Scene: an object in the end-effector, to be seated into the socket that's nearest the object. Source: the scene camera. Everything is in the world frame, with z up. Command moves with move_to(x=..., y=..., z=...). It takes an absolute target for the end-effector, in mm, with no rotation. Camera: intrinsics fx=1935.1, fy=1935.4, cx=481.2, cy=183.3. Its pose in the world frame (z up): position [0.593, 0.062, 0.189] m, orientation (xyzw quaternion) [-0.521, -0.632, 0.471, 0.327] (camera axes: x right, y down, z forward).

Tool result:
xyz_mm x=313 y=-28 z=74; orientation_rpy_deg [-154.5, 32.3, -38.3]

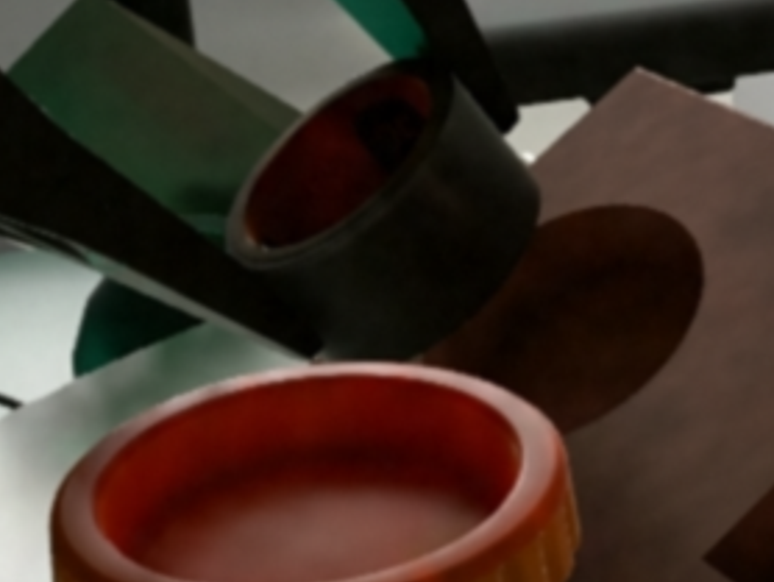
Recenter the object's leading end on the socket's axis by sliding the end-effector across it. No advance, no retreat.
move_to(x=320, y=-10, z=77)
